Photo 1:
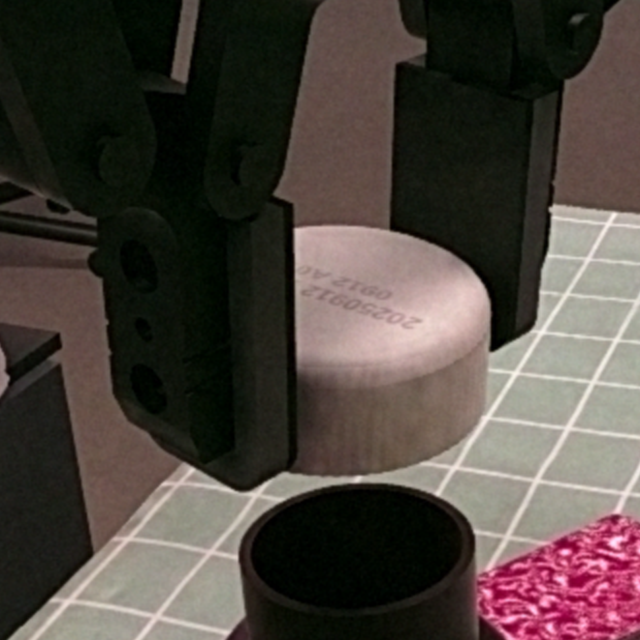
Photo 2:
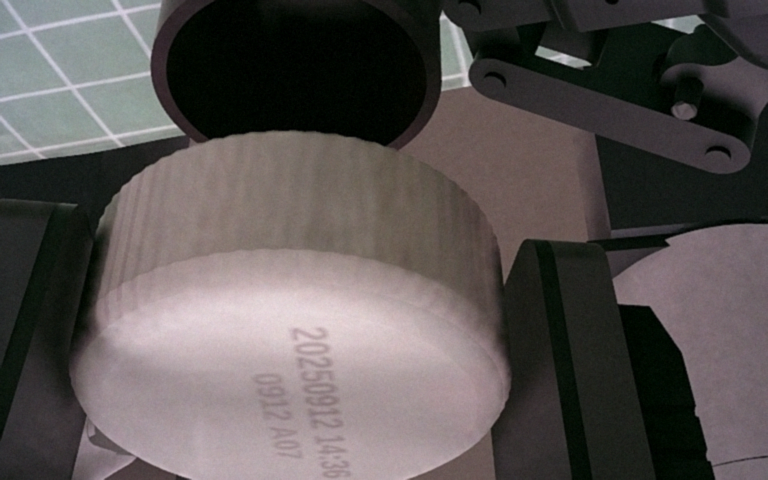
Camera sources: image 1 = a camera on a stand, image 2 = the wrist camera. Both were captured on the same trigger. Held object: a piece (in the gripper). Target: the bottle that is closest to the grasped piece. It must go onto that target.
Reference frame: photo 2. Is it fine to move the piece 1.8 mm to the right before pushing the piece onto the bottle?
Not yet. That move goes the wrong way. Swing the piece's rear end 6° away from the viewer, pivoting on its leading end. Move the piece 1.8 mm to the left. Then guide it straight on.
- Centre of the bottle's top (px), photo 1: x=355, y=544
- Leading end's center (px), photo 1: x=333, y=392
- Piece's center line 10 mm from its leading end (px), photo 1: x=334, y=328
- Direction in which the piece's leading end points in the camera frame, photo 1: [0.02, 0.83, 0.56]
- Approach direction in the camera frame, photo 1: [0.09, 0.87, 0.49]
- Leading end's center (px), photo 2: x=300, y=273
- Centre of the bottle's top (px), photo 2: x=297, y=88
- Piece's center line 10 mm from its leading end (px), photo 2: x=296, y=355
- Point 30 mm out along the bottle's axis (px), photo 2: x=281, y=306
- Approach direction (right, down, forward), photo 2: [0.00, -0.83, 0.55]
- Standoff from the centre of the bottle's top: 25.8 mm
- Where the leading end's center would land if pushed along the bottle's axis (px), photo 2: x=312, y=91
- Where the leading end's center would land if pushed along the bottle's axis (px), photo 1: x=346, y=548
